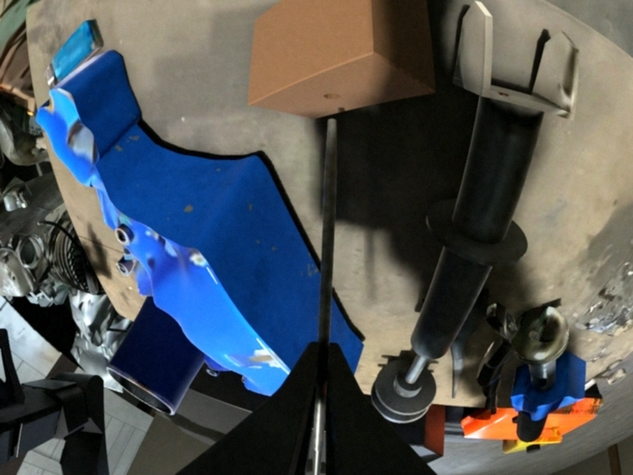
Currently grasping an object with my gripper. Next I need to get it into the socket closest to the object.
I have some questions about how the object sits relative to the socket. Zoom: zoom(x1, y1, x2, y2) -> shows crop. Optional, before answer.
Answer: zoom(260, 70, 380, 190)
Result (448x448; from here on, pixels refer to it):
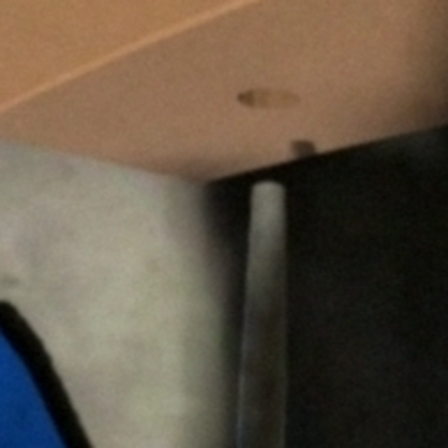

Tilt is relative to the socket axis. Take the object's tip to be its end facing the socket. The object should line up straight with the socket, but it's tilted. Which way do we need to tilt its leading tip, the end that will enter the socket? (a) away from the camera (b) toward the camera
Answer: b

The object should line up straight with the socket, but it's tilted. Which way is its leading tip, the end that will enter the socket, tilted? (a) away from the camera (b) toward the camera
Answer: a

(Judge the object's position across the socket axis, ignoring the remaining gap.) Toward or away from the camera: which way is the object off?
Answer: Away from the camera

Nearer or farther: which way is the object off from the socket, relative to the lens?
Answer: Farther

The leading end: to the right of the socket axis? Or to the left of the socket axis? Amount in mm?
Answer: 0.2 mm right
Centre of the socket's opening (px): (268, 98)
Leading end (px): (269, 188)
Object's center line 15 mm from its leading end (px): (264, 338)
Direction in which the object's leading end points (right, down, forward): [0.04, -1.00, -0.03]
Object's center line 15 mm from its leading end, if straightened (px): (266, 340)
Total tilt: 6 degrees
